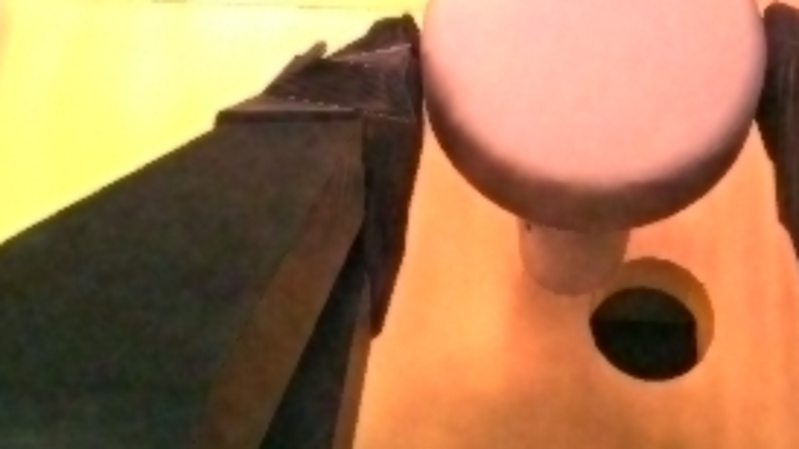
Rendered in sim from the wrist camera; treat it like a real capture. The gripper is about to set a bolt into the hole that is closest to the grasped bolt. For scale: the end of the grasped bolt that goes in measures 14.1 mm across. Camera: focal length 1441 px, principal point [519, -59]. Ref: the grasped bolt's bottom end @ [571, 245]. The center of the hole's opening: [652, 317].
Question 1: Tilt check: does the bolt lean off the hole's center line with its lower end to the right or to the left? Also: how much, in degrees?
1 degree right

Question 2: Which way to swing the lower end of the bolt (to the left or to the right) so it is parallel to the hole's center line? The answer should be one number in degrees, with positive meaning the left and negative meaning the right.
1

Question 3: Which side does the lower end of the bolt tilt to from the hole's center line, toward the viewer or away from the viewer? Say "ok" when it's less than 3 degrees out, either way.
ok

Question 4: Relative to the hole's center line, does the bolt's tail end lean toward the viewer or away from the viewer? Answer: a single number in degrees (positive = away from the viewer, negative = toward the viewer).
1

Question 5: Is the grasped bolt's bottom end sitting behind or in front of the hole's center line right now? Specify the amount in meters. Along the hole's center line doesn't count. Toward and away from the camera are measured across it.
0.004 m behind

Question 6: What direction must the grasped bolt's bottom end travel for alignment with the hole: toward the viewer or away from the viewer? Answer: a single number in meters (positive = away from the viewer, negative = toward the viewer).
-0.004
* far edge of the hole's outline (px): [663, 258]
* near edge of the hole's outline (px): [639, 379]
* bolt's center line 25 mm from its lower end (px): [580, 163]
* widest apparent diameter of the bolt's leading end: 107 px
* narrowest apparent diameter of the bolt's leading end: 101 px
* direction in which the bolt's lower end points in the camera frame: [-0.01, 0.55, 0.83]
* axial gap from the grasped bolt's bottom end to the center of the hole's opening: 0.007 m
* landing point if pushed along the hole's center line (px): [569, 265]
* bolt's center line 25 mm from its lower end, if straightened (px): [582, 166]
